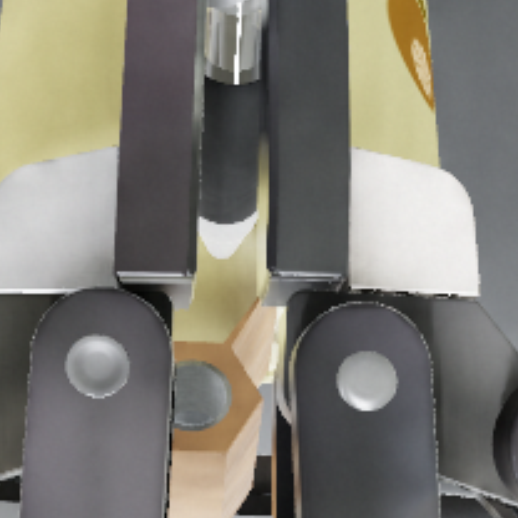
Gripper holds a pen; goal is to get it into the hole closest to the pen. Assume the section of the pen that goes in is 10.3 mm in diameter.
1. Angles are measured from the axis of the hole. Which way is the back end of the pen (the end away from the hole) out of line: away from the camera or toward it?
Toward it

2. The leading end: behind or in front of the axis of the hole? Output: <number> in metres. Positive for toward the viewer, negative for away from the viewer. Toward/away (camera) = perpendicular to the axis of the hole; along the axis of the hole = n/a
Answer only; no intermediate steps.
-0.010
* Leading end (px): [221, 246]
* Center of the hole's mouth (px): [192, 395]
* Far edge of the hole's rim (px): [193, 364]
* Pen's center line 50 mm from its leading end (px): [233, 60]
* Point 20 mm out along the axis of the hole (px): [193, 336]
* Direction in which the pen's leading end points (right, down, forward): [-0.02, 0.46, 0.89]
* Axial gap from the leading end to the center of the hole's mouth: 0.030 m
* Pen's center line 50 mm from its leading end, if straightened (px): [233, 8]
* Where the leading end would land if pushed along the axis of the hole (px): [216, 342]
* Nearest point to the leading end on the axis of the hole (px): [193, 304]
